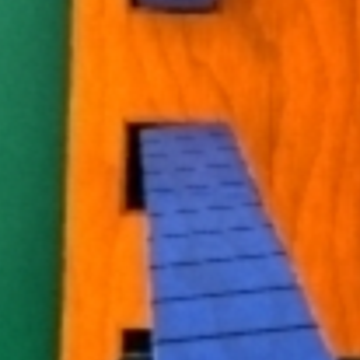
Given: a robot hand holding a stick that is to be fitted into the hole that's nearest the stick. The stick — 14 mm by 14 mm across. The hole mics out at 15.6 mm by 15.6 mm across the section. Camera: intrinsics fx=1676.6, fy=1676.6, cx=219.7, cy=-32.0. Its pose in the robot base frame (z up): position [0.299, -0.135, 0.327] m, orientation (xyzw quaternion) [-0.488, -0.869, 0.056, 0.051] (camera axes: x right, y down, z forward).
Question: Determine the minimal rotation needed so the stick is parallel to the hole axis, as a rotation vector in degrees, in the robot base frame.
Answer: [7, -9, 0]
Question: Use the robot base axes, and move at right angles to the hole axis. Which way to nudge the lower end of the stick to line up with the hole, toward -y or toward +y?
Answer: -y
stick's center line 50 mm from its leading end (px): (203, 232)
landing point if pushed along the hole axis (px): (186, 173)
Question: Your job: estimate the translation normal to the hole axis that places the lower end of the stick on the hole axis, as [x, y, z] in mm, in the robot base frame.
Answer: [0.4, -3.1, 0.0]
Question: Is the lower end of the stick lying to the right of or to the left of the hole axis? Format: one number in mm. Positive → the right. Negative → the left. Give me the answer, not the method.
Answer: 2.9
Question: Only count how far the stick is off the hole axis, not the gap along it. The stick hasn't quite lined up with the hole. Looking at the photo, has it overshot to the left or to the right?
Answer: It has overshot to the right.
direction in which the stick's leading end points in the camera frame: [-0.06, -0.04, 1.00]
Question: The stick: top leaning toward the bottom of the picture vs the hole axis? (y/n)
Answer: yes
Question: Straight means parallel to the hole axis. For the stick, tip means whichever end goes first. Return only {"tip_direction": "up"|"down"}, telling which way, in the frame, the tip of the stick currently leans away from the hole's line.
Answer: {"tip_direction": "up"}
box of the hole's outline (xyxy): [122, 119, 216, 214]
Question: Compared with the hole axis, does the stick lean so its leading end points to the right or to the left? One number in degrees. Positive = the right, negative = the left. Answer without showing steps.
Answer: -1.2
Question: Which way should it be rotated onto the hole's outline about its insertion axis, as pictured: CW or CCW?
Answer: CW
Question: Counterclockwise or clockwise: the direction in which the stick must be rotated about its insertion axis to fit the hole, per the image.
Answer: clockwise
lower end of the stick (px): (188, 168)
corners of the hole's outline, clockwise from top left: (124, 119), (216, 121), (215, 214), (122, 212)
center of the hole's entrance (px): (169, 166)
